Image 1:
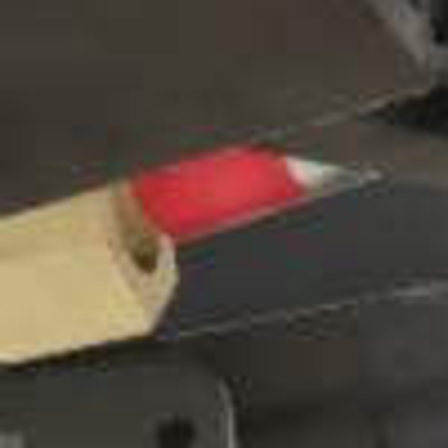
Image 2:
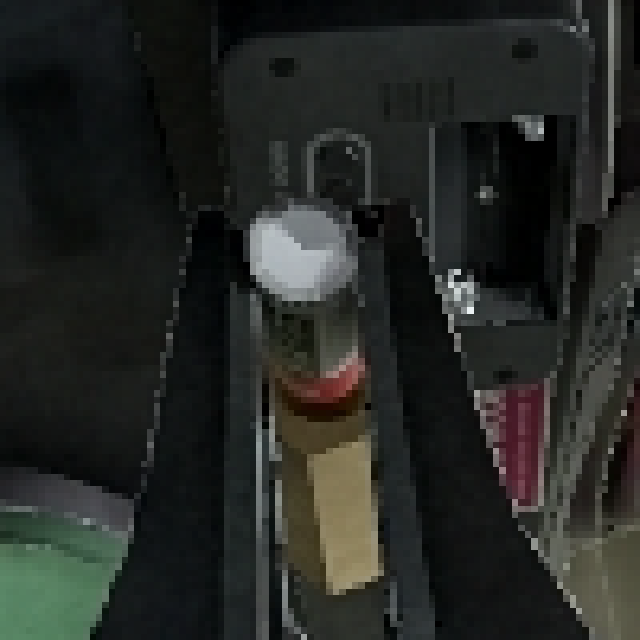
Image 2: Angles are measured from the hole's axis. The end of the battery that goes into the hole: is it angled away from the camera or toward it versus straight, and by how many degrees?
Away from the camera, 14°
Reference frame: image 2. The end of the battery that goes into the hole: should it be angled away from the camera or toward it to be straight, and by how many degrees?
Toward the camera, 14°
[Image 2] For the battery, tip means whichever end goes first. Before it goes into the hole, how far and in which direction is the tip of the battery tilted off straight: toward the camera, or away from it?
14° away from the camera
